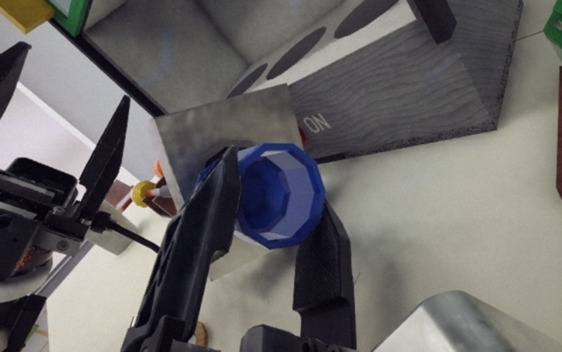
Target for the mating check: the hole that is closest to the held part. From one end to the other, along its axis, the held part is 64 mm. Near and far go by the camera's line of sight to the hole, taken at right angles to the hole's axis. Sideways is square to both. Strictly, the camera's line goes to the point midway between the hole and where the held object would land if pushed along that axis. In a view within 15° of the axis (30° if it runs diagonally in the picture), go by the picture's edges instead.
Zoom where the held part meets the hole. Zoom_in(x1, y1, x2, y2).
zoom_in(140, 100, 290, 250)
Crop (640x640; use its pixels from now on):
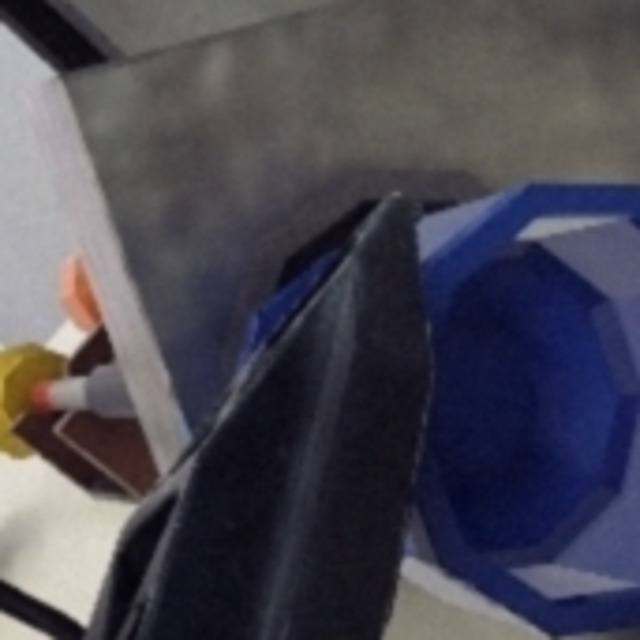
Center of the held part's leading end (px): (382, 403)
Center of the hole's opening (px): (410, 351)
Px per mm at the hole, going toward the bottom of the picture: 7.0
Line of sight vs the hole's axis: 22°
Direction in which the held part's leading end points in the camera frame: [-0.49, 0.05, 0.87]
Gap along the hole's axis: 5 mm
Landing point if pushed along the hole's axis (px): (371, 398)
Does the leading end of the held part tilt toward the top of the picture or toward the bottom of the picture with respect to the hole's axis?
Down
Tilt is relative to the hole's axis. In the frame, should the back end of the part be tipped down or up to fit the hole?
down
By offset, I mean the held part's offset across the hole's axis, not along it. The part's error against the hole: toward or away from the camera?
Toward
